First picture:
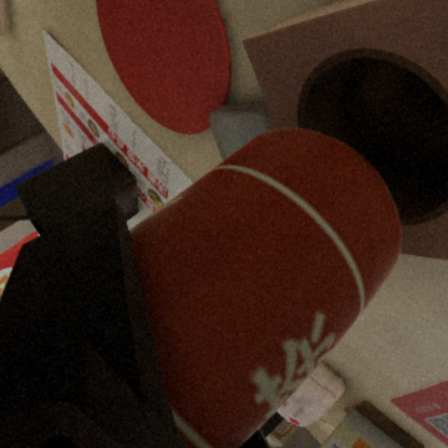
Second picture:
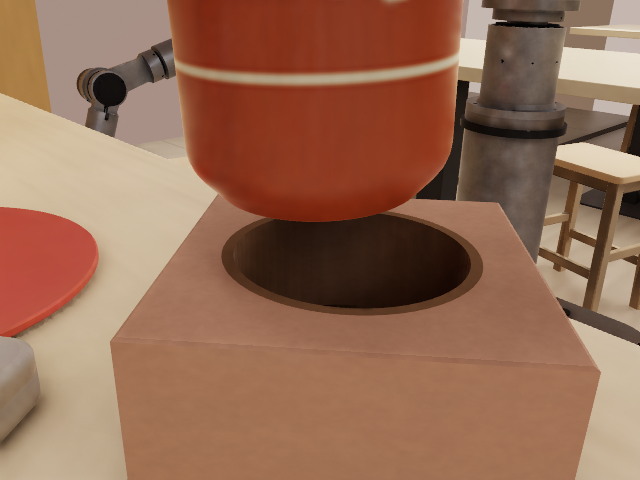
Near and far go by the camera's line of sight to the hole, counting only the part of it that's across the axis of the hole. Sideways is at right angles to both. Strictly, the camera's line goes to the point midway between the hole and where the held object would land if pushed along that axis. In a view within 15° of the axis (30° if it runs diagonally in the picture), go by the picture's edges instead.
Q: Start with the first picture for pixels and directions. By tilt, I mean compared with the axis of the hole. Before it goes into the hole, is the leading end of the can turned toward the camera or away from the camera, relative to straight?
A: toward

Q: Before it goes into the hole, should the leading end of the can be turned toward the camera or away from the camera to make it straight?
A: away

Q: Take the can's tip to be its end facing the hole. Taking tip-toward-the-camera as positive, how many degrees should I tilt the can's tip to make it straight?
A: -4 degrees

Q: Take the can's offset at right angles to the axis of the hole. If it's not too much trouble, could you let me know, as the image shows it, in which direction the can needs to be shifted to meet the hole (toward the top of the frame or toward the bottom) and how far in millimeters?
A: Toward the top of the frame, 1.0 mm

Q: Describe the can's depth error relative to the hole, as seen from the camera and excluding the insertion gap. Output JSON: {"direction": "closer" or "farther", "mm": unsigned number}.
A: {"direction": "farther", "mm": 12.1}

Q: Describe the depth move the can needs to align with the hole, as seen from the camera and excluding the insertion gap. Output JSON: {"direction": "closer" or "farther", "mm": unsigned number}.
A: {"direction": "closer", "mm": 12.1}
